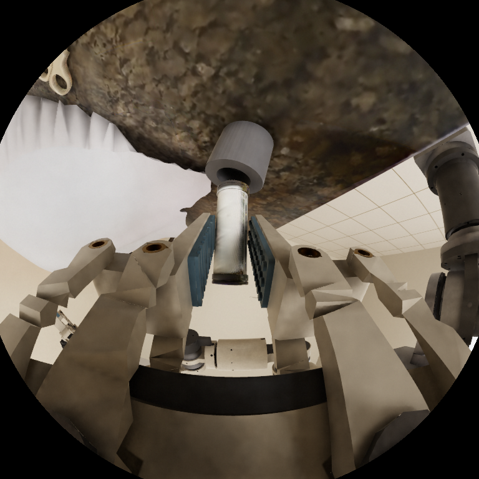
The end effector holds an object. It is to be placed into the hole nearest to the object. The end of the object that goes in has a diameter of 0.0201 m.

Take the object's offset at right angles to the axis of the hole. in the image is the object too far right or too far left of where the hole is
too far right
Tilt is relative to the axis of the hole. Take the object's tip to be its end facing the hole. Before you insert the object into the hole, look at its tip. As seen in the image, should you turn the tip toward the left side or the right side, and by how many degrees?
The right side, 14.2 degrees
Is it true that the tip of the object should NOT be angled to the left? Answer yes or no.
yes
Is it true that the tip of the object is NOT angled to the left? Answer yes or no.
no
